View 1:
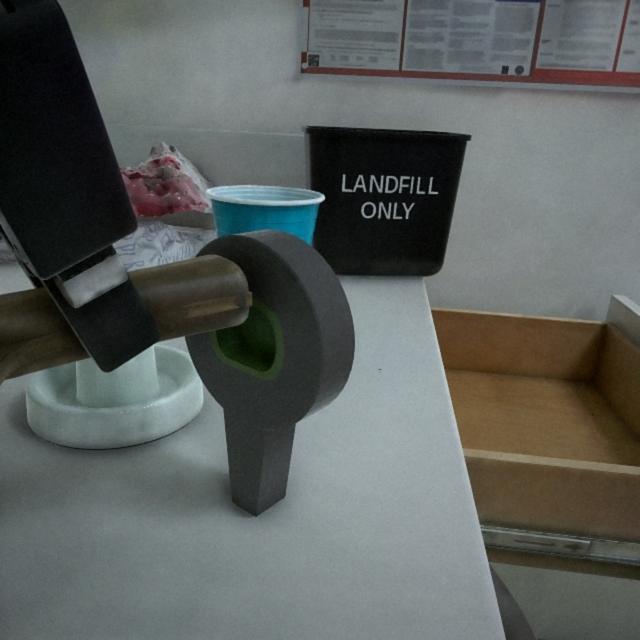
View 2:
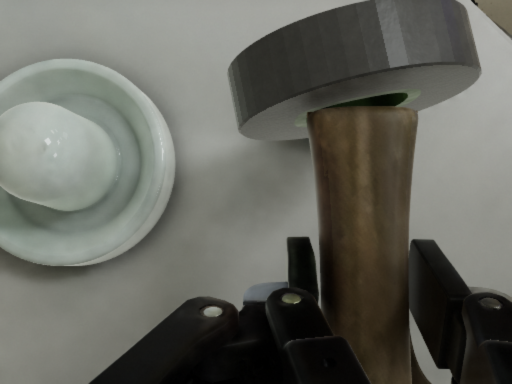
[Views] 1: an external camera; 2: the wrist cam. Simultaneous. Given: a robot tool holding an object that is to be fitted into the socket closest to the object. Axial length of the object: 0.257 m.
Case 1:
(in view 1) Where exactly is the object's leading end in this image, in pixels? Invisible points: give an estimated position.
(228, 288)

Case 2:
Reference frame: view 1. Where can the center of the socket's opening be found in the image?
(244, 336)

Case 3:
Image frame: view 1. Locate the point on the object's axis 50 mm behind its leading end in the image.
(103, 316)

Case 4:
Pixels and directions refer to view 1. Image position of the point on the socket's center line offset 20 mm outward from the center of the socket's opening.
(206, 349)

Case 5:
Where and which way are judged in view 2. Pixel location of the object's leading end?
(361, 112)

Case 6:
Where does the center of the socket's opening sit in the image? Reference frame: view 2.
(355, 109)

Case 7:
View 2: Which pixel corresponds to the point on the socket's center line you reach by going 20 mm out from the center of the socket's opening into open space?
(367, 164)

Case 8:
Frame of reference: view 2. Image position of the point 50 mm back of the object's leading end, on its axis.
(364, 274)

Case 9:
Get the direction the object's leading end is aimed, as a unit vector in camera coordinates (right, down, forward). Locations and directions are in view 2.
[-0.02, -1.00, 0.04]

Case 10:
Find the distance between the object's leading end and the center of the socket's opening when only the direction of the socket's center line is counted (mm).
5.7 mm

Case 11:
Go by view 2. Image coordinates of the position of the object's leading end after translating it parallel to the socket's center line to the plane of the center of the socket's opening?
(357, 94)

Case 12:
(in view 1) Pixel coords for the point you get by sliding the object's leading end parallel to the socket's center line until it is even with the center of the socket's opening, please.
(239, 285)

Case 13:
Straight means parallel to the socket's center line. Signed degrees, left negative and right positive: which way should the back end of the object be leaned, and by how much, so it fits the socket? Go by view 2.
+11°

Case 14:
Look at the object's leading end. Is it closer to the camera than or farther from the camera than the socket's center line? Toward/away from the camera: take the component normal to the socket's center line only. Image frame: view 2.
closer

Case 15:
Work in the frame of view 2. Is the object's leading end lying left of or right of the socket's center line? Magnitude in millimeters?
right, 1.5 mm

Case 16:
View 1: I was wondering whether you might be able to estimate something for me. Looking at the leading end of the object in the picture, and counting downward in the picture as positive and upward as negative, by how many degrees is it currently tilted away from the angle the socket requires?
+2°

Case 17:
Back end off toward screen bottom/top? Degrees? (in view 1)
Toward screen top, 2°
